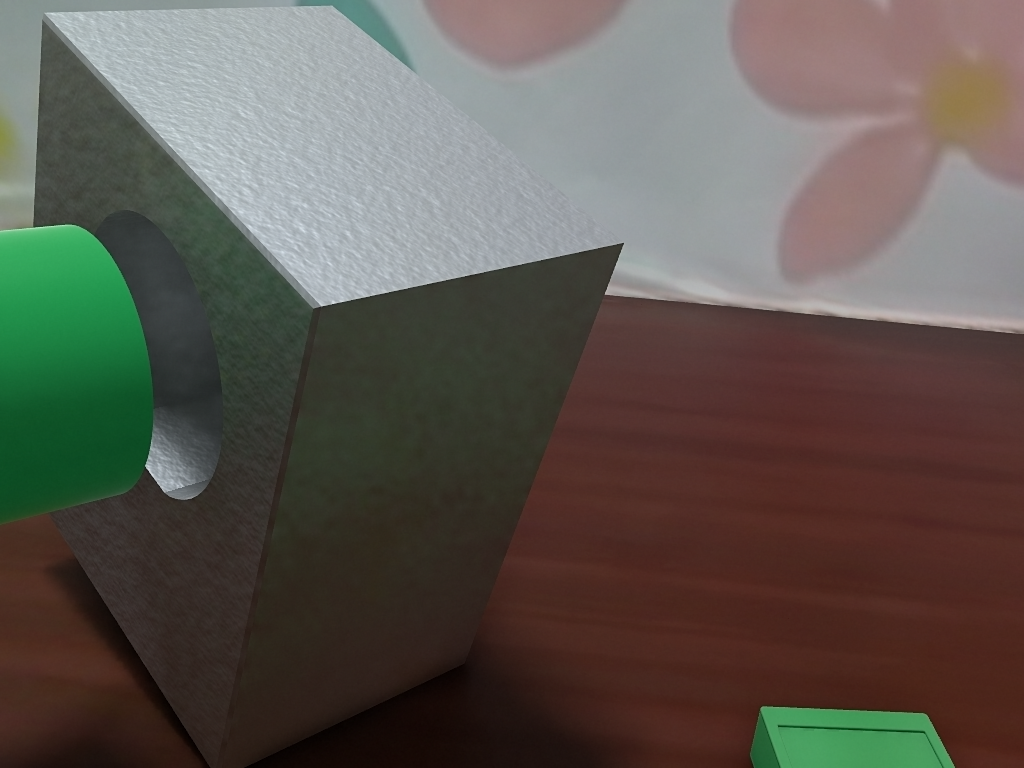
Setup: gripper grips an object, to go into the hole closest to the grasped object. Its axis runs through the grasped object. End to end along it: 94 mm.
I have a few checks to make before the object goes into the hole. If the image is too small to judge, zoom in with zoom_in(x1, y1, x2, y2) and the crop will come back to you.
zoom_in(0, 30, 610, 640)
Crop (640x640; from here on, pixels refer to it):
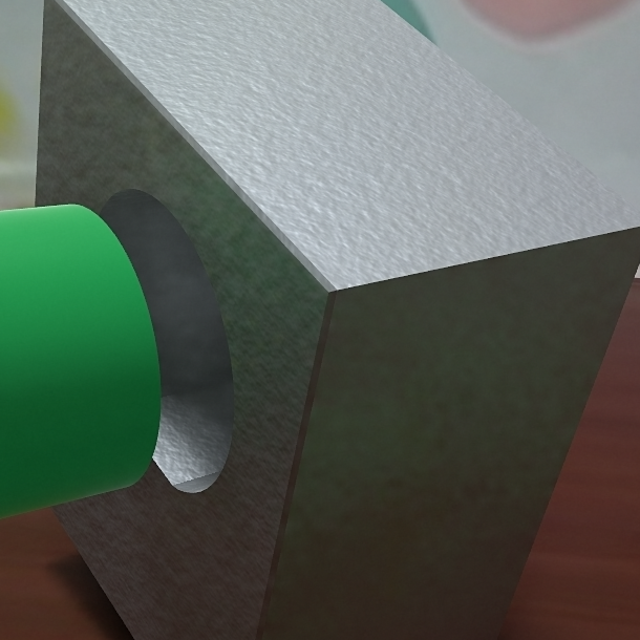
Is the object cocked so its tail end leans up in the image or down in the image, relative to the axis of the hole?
Up
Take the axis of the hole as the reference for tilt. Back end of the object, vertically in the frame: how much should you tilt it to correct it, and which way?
2°, down
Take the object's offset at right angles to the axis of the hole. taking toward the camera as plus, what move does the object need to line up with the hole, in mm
-1.4 mm
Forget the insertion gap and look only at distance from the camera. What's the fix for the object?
Move it away from the camera.
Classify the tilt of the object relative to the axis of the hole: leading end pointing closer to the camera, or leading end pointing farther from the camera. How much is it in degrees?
Farther, 2 deg
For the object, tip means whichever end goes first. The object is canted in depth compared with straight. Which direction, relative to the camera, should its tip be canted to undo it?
Toward the camera
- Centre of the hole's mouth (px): (155, 343)
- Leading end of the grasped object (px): (91, 348)
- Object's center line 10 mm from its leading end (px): (23, 359)
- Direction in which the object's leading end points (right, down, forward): [0.73, -0.18, 0.66]
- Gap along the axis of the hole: 10.3 mm
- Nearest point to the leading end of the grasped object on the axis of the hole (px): (90, 357)
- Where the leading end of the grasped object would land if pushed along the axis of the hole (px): (157, 334)
